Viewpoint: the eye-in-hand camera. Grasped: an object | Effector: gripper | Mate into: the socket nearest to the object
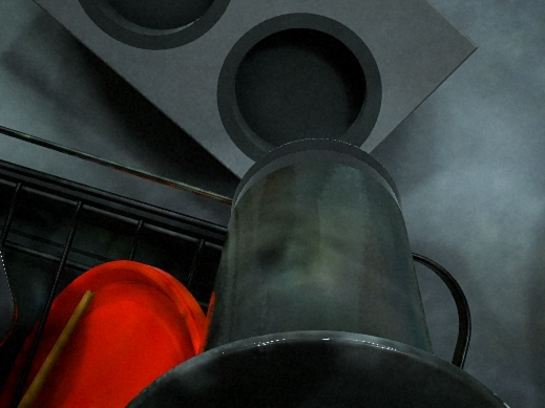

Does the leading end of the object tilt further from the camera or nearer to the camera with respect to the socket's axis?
Nearer
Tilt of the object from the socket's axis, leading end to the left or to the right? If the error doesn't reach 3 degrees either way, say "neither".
neither
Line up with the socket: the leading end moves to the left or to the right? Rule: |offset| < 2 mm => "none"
Left
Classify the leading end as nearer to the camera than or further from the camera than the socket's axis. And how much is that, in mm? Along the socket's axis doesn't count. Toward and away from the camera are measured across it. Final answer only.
Further, 20.4 mm
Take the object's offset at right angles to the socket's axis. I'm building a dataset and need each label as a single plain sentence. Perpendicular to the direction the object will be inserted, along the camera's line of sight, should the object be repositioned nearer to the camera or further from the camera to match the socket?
It should be repositioned nearer to the camera.
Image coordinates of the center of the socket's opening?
[298, 95]
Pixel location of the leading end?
[316, 216]
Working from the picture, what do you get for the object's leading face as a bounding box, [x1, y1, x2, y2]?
[231, 137, 401, 289]
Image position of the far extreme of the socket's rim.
[293, 160]
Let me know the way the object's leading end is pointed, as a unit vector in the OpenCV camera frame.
[0.06, -0.38, 0.92]
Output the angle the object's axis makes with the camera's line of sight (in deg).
27 degrees
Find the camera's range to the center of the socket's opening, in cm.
31.7 cm
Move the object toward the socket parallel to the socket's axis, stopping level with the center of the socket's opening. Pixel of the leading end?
[318, 145]
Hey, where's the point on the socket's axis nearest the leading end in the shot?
[290, 154]
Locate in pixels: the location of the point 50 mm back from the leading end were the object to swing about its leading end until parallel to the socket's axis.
[313, 290]
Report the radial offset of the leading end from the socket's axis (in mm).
22.5 mm
